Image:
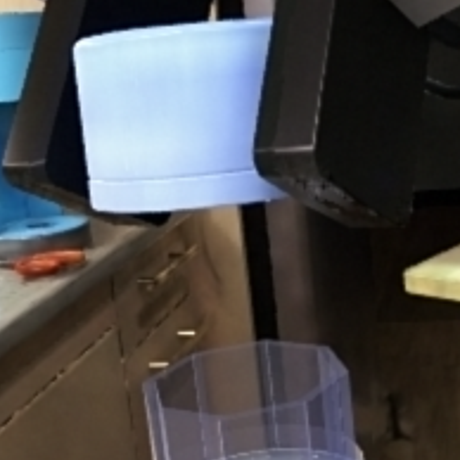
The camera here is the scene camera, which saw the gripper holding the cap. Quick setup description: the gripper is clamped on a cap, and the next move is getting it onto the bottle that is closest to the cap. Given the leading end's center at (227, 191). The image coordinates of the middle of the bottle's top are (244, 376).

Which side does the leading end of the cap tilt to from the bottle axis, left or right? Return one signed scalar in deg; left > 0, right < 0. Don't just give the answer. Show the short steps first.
Leading end at (227, 191)
10 mm back along its center line: (216, 105)
If it were straight, that would be at (217, 105)
The difference has a component of 0.5 px left
At about 8.89 px/mm, that's 0.5 / 8.89 = 0.1 mm
Its rear end leans asin(0.1 / 10) = 1° that way, so its leading end points right
So: -1

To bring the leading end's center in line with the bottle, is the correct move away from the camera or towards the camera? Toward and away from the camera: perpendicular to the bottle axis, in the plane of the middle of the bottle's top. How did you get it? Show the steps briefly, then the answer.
Leading end at (227, 191), bottle at (244, 376)
Gap along the axis ≈ 22.3 mm
Pushed straight on, it lands at (248, 371)
Its miss has a component of 4.9 px away from the camera
Scale that way ≈ 3.03 px/mm
Offset = 4.9 / 3.03 = 1.6 mm
So: Towards

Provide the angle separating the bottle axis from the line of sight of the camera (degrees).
69°

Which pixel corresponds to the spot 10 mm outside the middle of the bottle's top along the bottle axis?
(235, 296)

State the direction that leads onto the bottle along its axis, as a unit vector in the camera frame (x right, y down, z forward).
[0.07, 0.97, 0.21]
